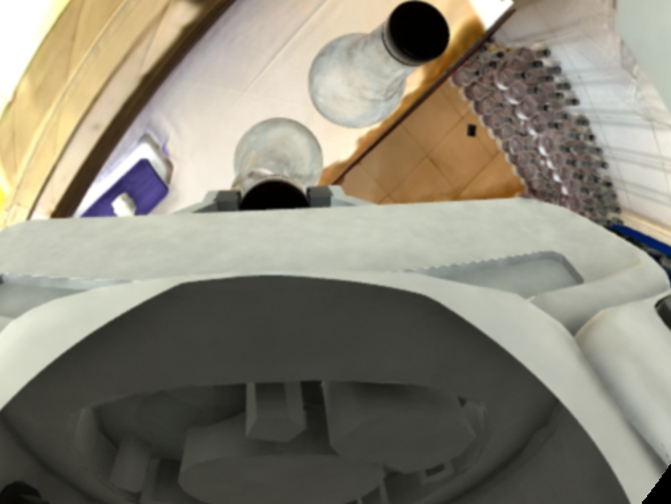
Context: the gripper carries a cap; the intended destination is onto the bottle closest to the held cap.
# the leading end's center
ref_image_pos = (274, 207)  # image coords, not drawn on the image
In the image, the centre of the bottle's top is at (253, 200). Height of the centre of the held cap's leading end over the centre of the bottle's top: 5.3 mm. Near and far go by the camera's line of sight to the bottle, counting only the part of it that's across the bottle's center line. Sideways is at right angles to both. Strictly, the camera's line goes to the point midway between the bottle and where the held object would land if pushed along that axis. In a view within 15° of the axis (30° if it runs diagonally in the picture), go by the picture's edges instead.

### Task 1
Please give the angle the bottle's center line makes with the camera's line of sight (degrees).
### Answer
16
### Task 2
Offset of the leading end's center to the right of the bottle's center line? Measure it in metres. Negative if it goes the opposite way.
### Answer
0.0100
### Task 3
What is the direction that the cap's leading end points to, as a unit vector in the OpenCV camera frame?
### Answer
[-0.01, -0.24, 0.97]
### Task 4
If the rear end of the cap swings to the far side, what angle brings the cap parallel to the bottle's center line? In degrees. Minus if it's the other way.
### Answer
2
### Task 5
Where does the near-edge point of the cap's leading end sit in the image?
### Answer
(289, 177)
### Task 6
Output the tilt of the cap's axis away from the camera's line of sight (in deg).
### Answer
14
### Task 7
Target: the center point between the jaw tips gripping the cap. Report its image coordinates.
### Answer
(274, 202)
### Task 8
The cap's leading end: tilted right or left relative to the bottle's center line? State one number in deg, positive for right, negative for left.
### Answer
-5
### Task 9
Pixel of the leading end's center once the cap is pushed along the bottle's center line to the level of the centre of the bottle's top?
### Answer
(275, 204)
